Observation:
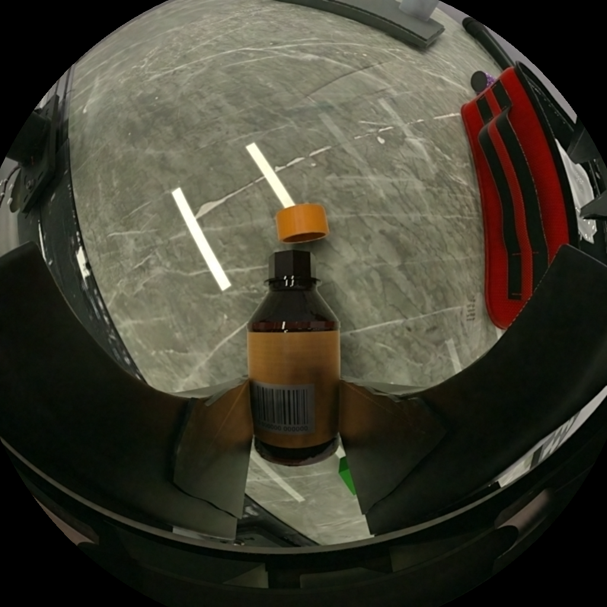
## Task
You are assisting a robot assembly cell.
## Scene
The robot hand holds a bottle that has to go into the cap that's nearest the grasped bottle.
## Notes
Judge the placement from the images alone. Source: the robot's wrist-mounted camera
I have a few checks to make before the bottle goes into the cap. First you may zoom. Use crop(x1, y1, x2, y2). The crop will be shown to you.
crop(190, 140, 460, 410)
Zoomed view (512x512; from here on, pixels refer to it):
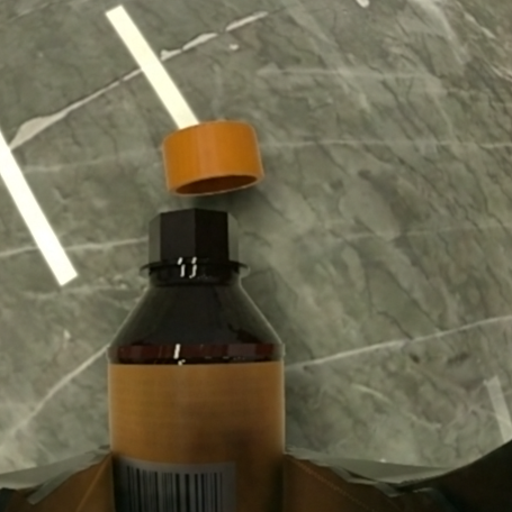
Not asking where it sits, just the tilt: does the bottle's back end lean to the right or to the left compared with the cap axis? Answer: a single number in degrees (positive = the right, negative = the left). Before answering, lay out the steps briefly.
Leading end at (193, 220)
50 mm back along its center line: (196, 416)
If it were straight, that would be at (222, 405)
The difference has a component of 24.6 px to the left
At about 3.84 px/mm, that's 24.6 / 3.84 = 6.4 mm
Its back end leans asin(6.4 / 50) = 7° that way, so its leading end points to the right
Final answer: -7
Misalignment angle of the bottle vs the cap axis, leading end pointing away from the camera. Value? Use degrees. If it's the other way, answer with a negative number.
+12
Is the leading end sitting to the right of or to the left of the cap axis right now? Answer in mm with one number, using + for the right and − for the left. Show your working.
Leading end at (193, 220), cap at (216, 185)
Gap along the axis ≈ 10.9 mm
Pushed straight in, it lands at (187, 180)
Its miss has a component of 27.9 px to the left
Scale that way ≈ 3.63 px/mm
Offset = 27.9 / 3.63 = 7.7 mm
Final answer: -7.7
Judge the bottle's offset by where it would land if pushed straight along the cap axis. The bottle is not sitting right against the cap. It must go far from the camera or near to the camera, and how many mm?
Far from the camera, by 13.1 mm.
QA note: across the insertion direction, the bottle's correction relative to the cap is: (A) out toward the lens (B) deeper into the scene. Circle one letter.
B
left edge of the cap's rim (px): (174, 191)
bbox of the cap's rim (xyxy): [175, 174, 257, 194]
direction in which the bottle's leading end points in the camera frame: [-0.02, -0.99, 0.10]
